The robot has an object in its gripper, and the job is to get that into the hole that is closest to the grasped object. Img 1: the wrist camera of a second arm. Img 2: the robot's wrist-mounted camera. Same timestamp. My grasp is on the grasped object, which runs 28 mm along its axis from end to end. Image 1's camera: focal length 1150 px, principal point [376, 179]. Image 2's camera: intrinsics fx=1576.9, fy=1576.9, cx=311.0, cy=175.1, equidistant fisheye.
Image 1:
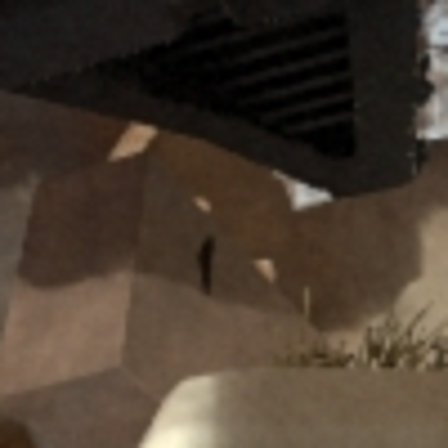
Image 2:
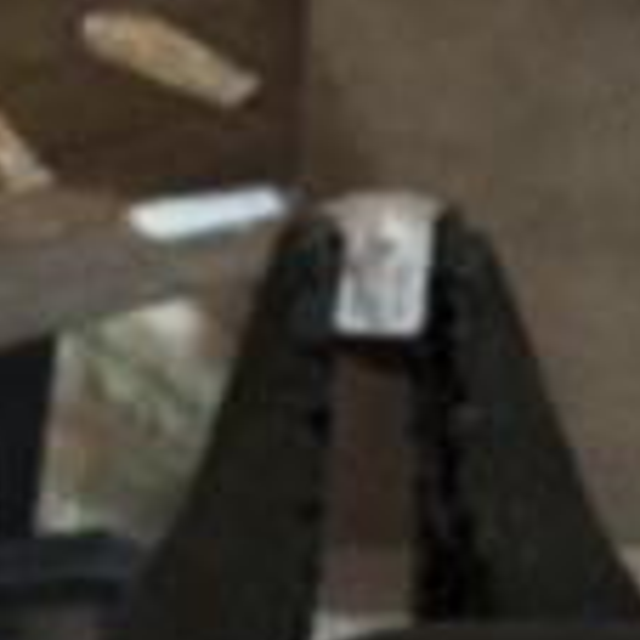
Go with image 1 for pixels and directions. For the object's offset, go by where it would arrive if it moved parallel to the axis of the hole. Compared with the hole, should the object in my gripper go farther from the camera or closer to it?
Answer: It should go farther from the camera.
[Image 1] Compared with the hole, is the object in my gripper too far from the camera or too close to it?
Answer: It's too close to the camera.
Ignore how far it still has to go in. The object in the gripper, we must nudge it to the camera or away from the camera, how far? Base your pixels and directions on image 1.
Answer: Away from the camera, 4.9 mm.
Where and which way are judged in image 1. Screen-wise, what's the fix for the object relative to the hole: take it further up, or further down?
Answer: Take it further down on the screen.
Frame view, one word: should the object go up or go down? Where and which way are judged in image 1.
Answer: down
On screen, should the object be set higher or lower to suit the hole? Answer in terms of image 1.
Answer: lower
